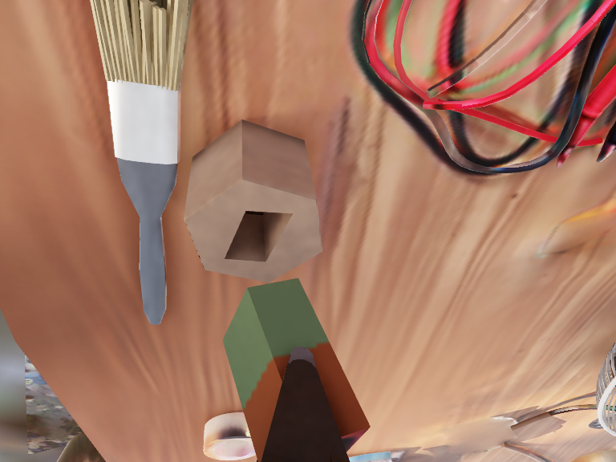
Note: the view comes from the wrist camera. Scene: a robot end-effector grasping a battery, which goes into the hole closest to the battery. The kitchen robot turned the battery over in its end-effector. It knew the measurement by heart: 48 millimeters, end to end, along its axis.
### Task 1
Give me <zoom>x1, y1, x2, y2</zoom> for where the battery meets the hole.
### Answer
<zoom>140, 170, 400, 430</zoom>
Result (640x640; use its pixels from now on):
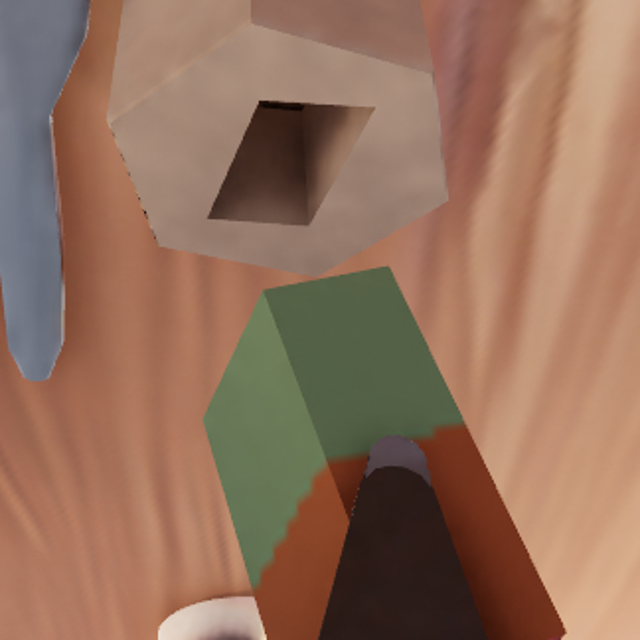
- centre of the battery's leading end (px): x=292, y=344
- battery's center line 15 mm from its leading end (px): x=329, y=442
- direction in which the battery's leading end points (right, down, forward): [-0.37, -0.67, 0.65]
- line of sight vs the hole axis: 44°
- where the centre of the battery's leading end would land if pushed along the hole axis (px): x=285, y=156
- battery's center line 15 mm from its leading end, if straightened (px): x=297, y=447
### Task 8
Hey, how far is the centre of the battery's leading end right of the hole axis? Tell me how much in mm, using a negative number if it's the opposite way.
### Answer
-0.4
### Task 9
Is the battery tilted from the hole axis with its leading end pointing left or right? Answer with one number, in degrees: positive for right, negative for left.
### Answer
-15
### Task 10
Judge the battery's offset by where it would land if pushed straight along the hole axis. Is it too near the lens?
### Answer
Yes
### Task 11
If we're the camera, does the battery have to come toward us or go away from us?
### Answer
away from us
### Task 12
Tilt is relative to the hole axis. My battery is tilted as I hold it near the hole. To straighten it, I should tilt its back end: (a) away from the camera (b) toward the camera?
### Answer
b
